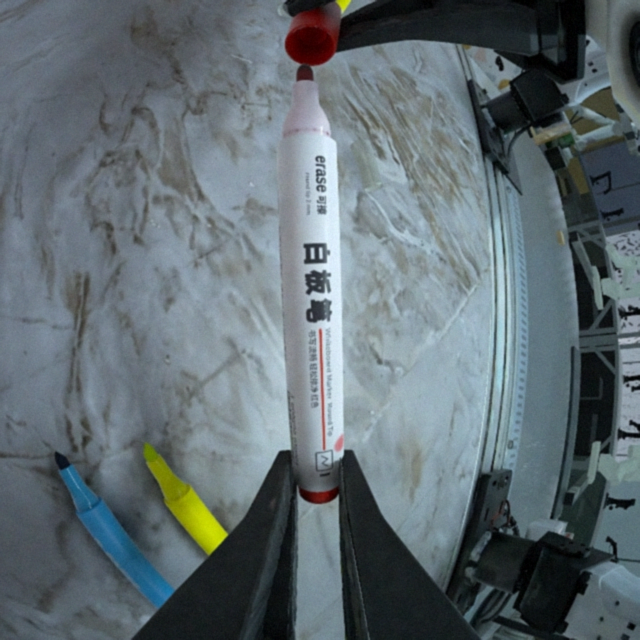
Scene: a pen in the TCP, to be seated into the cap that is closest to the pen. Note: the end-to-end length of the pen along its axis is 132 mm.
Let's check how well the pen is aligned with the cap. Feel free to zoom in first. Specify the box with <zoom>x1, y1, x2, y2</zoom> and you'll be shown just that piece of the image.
<zoom>200, 0, 390, 190</zoom>
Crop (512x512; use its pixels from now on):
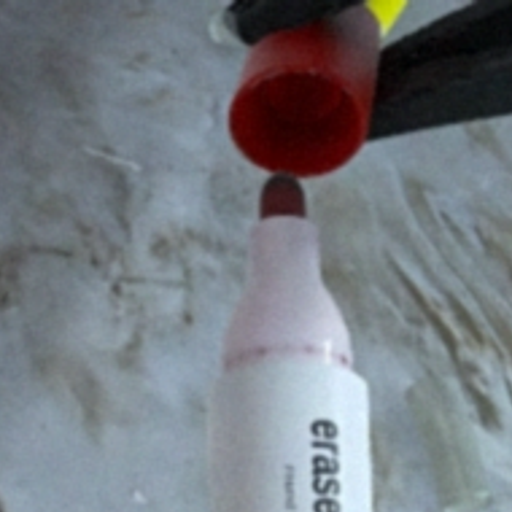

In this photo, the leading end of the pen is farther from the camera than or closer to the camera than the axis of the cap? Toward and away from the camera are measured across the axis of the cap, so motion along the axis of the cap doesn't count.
Farther

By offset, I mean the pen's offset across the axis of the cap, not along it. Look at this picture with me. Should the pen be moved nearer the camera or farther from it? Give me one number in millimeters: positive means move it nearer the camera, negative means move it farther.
+2.6 mm

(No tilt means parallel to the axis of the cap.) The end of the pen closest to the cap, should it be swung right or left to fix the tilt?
It should be swung right.

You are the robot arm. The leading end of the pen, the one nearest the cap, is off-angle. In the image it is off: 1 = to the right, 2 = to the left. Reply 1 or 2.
2

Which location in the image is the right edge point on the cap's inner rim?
(357, 134)

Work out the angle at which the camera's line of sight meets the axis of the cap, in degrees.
24 degrees

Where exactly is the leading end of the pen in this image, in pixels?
(281, 173)

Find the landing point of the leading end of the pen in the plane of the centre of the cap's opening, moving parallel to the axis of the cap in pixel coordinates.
(289, 141)

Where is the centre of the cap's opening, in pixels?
(297, 123)

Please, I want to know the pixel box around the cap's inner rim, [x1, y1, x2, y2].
[237, 72, 358, 171]

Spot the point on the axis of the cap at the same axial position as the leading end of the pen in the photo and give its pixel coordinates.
(290, 154)

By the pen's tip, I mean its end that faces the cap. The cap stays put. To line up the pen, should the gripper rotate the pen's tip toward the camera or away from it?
Rotate the tip 27° away from the camera.

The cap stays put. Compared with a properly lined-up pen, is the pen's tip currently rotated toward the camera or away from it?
The tip is rotated 27° toward the camera.

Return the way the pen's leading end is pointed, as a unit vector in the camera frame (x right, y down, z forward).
[-0.03, -0.98, -0.20]

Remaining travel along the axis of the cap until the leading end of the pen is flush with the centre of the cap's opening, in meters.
0.0092 m
